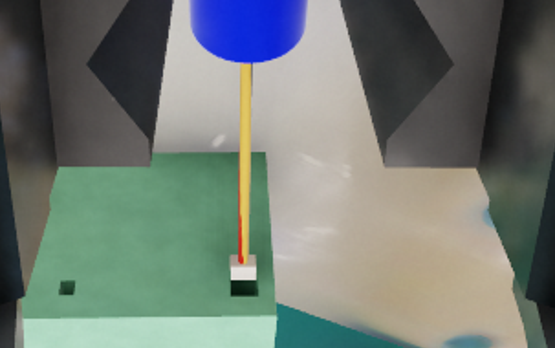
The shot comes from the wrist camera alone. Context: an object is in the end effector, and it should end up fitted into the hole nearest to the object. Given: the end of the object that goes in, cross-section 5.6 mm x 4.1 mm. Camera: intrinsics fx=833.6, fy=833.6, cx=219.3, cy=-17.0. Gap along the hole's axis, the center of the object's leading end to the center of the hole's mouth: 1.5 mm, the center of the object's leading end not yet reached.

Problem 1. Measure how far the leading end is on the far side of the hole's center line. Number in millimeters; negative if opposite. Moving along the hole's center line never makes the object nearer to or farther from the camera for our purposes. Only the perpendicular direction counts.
2.2

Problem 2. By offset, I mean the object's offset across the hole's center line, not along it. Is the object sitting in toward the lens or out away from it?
out

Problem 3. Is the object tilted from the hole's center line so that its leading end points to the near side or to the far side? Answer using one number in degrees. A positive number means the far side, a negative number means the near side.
-0.7

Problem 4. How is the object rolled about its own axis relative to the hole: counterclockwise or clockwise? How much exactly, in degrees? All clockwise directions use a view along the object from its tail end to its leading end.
Clockwise, 0.2°

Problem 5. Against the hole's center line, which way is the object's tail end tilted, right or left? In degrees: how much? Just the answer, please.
Left, 0.8°

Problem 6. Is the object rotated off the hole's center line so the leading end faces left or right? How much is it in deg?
Right, 0.8°

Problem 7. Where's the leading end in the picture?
[242, 273]

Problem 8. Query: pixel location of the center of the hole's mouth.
[244, 286]

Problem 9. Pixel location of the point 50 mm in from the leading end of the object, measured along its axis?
[245, 136]

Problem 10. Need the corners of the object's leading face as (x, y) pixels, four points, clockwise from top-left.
[230, 266], [254, 266], [255, 280], [230, 280]

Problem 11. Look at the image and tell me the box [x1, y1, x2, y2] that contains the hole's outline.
[230, 276, 258, 296]

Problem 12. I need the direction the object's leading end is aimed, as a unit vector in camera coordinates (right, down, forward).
[0.01, 0.75, 0.66]

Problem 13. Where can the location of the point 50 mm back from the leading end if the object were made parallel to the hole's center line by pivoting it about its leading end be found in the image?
[249, 138]

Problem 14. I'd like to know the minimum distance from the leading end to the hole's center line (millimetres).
2.3 mm
